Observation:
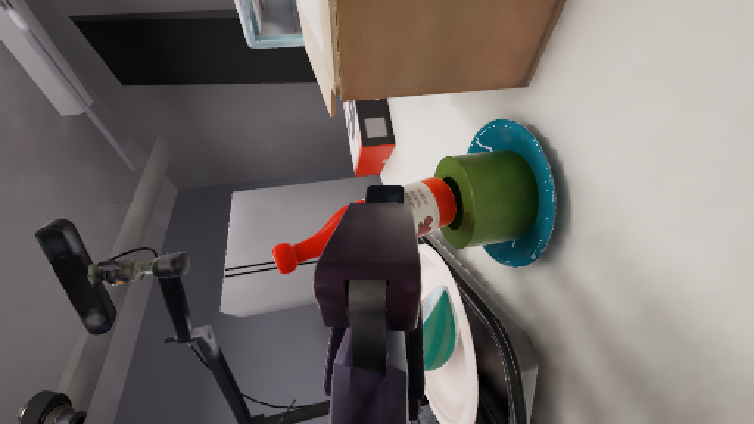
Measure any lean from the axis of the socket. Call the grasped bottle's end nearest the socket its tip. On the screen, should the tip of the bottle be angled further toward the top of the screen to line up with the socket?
No
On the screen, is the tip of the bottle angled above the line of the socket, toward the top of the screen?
Yes
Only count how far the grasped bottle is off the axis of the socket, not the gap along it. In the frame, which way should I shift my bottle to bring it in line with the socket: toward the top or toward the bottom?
bottom
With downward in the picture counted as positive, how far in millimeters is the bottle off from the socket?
-3 mm
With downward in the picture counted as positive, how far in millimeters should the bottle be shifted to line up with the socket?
+3 mm
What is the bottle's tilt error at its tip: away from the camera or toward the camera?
The tip is off by 10° away from the camera.
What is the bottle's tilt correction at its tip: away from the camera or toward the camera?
The tip needs 10° toward the camera.
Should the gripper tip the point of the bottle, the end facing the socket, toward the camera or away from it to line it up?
Toward the camera
